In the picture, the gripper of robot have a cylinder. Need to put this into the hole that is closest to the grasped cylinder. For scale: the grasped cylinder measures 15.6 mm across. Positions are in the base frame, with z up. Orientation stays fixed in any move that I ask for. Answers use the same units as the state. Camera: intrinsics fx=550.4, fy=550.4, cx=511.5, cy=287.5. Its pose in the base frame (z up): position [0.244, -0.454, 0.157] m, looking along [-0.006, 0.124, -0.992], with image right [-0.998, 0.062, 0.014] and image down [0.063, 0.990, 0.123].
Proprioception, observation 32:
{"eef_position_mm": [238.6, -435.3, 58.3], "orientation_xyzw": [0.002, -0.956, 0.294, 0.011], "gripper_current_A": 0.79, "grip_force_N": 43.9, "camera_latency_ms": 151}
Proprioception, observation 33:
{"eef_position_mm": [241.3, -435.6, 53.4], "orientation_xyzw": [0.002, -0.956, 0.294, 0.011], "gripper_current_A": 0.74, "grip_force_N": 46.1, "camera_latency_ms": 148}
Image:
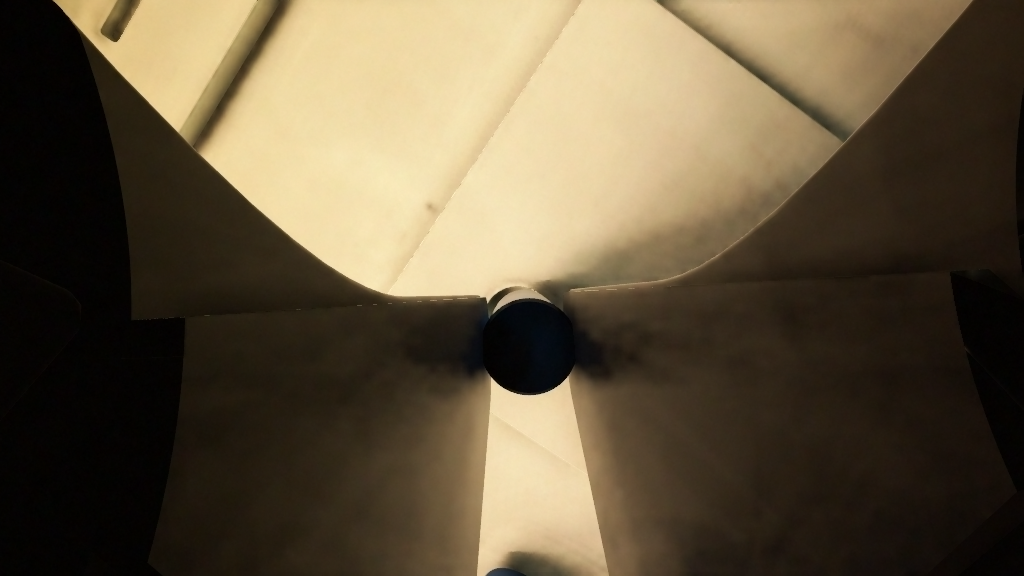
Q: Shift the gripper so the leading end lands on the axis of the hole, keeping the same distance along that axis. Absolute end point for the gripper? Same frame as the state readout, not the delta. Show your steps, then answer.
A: Now at [241.3, -435.6, 53.4]
Move by [1.5, 0.2, 0.0]
x: 241.3 + 1.5 = 242.8
y: -435.6 + 0.2 = -435.4
z: 53.4 + 0.0 = 53.4
=> [242.8, -435.4, 53.4]

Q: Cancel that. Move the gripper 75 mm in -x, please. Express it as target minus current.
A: [-75.0, 0.0, 0.0]

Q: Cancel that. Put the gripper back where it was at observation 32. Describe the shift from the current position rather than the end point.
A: [-2.7, 0.3, 4.9]
